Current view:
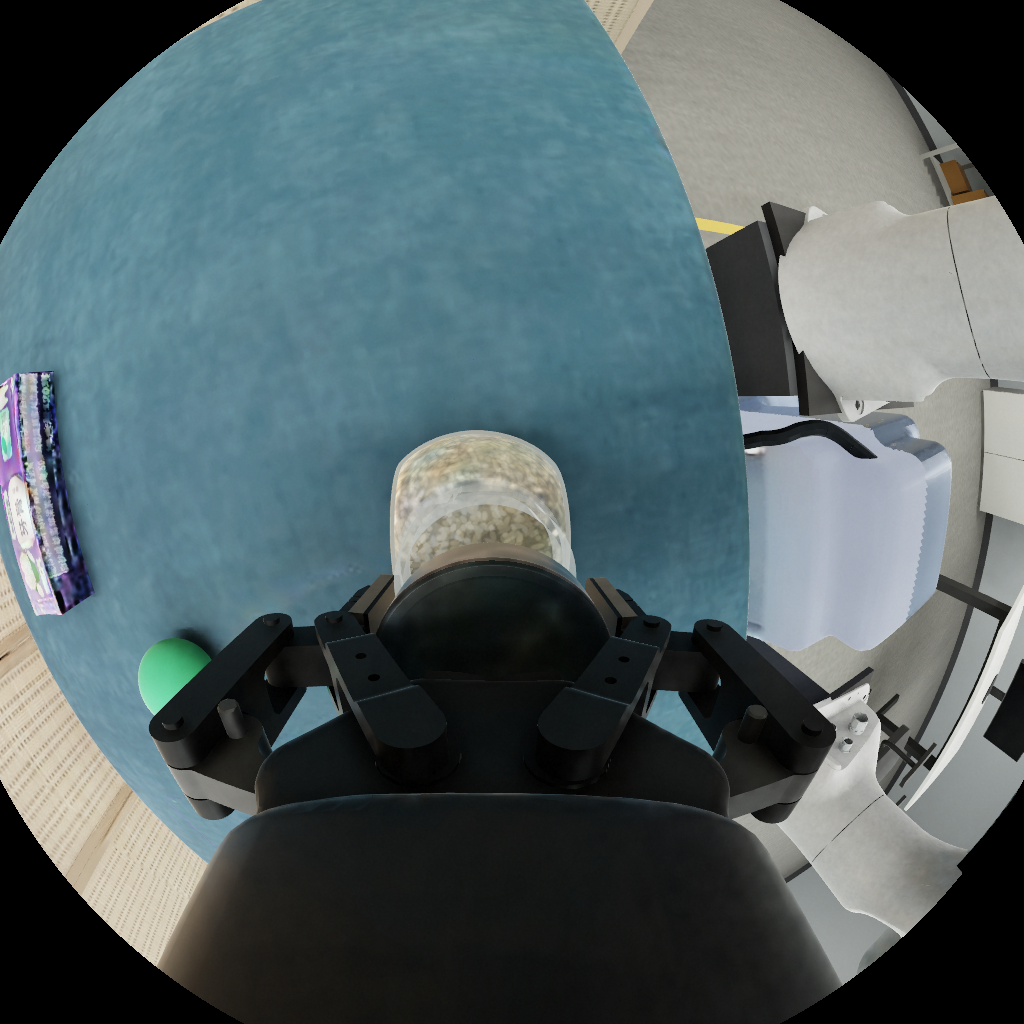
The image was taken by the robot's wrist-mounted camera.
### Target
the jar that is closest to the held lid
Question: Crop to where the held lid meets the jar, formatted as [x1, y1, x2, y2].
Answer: [300, 380, 720, 800]
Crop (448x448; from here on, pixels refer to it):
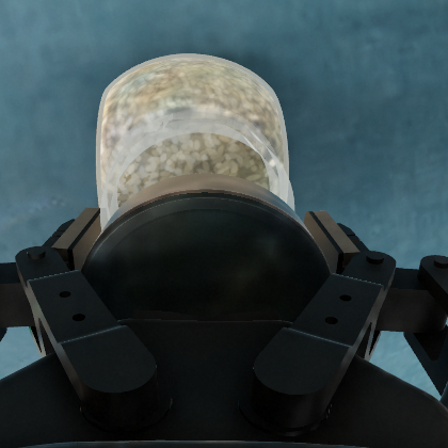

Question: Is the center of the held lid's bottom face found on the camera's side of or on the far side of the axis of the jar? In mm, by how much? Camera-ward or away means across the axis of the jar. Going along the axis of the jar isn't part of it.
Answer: 13.7 mm to the far side

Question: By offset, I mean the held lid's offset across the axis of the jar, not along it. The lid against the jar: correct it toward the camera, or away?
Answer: toward the camera

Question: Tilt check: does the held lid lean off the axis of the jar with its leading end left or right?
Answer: right

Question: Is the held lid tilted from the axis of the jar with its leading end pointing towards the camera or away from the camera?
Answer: away

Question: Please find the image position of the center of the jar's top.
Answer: (199, 219)

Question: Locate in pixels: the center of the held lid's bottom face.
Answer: (205, 284)

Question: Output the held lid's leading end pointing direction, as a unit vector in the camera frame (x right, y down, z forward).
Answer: [-0.05, -0.12, 0.99]

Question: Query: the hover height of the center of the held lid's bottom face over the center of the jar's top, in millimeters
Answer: 14.9

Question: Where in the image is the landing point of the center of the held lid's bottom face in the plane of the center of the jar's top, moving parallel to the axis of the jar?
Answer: (200, 259)
